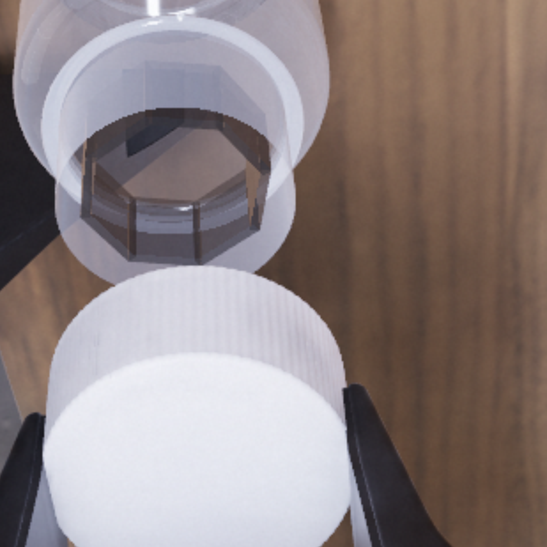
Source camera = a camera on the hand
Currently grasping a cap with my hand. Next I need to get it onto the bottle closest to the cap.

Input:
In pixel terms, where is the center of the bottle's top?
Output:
(175, 194)
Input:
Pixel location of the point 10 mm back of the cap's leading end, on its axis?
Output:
(197, 438)
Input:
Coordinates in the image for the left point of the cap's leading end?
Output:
(50, 391)
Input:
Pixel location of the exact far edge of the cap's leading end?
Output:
(200, 495)
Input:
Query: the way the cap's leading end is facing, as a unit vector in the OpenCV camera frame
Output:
[0.04, -0.61, 0.79]
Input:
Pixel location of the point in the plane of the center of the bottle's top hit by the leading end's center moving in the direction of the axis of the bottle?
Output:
(189, 253)
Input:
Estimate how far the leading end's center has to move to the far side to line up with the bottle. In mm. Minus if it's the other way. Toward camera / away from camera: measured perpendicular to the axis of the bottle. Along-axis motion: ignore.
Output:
-10
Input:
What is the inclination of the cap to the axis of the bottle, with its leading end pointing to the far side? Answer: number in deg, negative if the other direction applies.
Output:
7
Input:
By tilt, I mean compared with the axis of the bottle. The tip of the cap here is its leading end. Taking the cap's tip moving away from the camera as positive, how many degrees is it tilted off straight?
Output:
7°
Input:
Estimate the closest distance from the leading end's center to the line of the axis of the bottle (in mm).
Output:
10
